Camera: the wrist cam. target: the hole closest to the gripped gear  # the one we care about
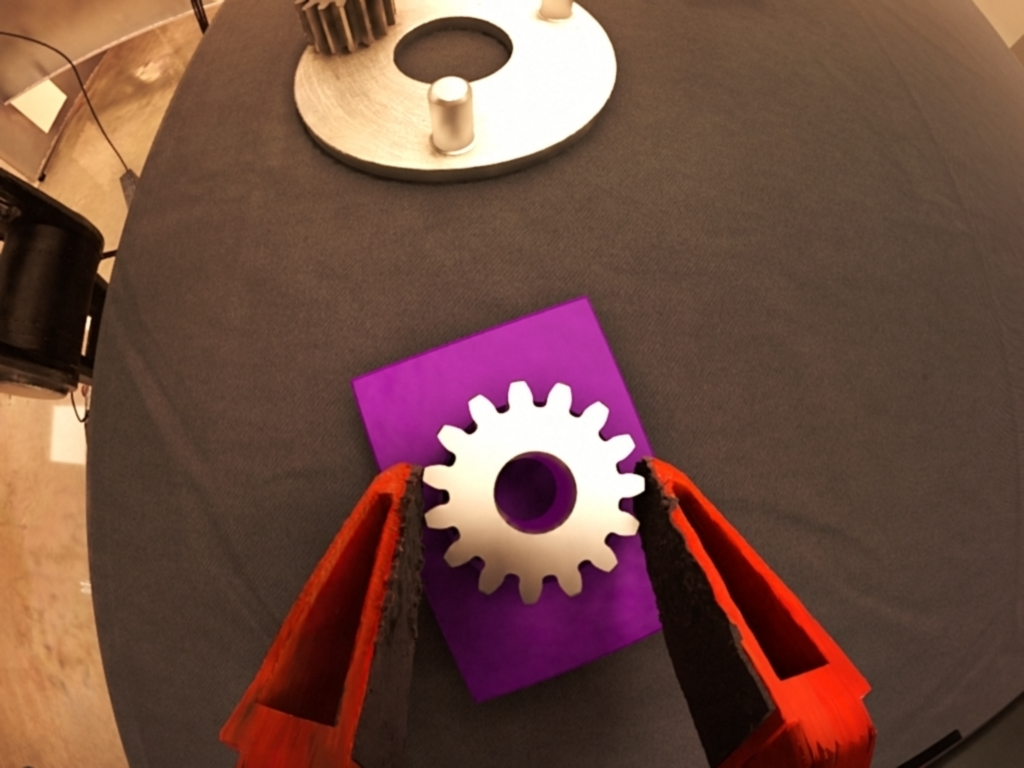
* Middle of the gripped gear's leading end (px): [525, 489]
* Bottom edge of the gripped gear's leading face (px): [525, 576]
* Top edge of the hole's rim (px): [531, 400]
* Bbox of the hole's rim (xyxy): [437, 401, 622, 585]
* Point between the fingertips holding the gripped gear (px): [529, 487]
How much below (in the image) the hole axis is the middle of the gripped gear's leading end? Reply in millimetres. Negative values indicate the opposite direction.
-1
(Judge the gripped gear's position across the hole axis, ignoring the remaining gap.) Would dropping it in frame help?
Yes
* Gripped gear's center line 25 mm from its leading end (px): [535, 492]
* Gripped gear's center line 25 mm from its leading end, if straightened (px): [534, 492]
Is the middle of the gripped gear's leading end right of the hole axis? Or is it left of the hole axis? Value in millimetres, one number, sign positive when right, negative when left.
-2
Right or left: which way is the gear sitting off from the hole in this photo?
left
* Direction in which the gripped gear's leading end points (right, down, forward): [-0.05, 0.20, 0.98]
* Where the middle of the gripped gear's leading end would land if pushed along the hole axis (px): [524, 488]
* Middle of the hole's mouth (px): [531, 493]
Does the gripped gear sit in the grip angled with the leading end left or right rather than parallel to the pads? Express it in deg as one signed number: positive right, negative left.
0
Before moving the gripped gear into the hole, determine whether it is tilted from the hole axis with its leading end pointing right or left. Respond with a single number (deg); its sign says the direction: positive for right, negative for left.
0
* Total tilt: 0°
